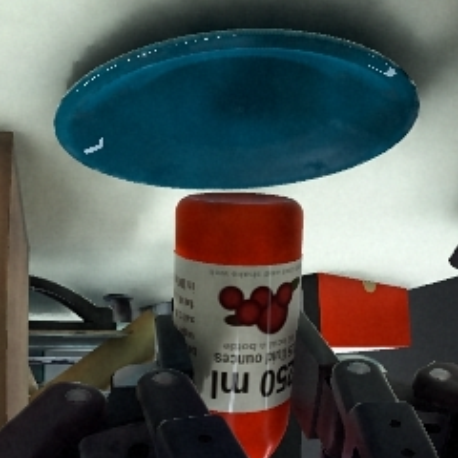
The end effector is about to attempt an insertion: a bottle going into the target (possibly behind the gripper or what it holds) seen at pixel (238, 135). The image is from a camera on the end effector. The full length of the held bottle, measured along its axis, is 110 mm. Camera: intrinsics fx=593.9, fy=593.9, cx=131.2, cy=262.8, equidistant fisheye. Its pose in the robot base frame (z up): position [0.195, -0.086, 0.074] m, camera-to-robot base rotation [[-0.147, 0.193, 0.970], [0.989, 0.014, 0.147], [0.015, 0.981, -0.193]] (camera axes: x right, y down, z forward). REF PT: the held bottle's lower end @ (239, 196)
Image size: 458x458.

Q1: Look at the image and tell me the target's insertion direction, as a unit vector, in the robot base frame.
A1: [0.00, 0.00, -1.00]
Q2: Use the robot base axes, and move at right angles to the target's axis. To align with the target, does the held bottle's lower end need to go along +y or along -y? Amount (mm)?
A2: 1 mm +y
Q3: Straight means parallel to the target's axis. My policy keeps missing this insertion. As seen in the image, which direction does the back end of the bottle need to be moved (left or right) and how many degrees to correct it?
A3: Right, 5 degrees
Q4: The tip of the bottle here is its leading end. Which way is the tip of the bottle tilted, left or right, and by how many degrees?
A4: Right, 5 degrees
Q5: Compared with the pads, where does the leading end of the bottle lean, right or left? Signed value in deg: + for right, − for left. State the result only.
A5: 1
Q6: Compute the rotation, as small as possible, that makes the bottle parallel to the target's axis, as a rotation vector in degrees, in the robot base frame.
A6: [3, -23, 0]
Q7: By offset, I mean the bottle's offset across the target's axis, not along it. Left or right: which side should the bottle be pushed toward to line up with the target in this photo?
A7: right
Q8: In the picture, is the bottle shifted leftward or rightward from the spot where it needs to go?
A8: It's shifted leftward.
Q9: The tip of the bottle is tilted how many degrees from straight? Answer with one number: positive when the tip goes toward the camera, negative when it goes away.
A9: +23°
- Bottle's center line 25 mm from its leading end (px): (237, 290)
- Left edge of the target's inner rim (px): (80, 148)
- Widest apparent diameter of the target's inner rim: 327 px
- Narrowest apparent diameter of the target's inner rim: 134 px
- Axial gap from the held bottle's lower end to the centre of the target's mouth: 18 mm
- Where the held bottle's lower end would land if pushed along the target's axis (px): (235, 135)
